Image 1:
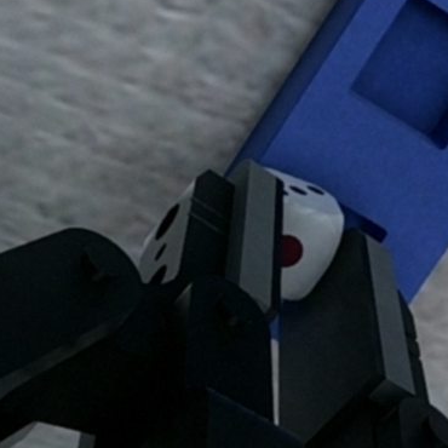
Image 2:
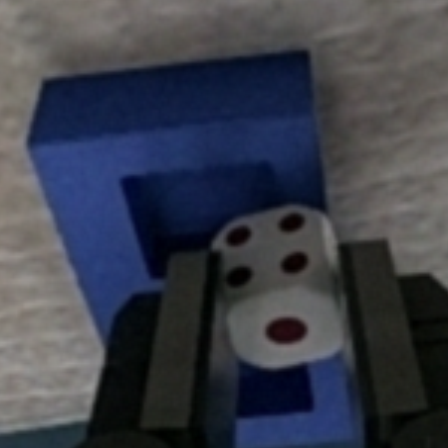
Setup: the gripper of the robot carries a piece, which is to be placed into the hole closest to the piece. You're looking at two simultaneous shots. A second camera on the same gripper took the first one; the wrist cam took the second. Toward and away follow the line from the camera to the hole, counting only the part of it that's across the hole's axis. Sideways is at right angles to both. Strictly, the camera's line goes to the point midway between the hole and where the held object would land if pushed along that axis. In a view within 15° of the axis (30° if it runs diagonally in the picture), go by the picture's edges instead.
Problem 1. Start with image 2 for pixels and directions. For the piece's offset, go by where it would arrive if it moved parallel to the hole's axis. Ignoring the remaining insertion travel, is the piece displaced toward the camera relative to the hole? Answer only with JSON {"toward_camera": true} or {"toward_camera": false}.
{"toward_camera": false}
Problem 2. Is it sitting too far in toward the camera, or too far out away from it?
Too far out away from it
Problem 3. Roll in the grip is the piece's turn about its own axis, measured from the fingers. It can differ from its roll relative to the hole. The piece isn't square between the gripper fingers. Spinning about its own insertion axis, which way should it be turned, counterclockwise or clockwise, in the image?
clockwise
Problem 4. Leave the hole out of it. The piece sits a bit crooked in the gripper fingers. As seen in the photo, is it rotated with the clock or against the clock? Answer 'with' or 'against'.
against
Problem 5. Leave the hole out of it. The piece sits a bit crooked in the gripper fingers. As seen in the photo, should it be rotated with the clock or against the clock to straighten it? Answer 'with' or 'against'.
with
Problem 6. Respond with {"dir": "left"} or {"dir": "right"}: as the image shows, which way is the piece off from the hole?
{"dir": "right"}
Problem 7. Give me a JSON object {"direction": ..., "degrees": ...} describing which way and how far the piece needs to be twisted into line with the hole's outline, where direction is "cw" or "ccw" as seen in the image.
{"direction": "cw", "degrees": 10}
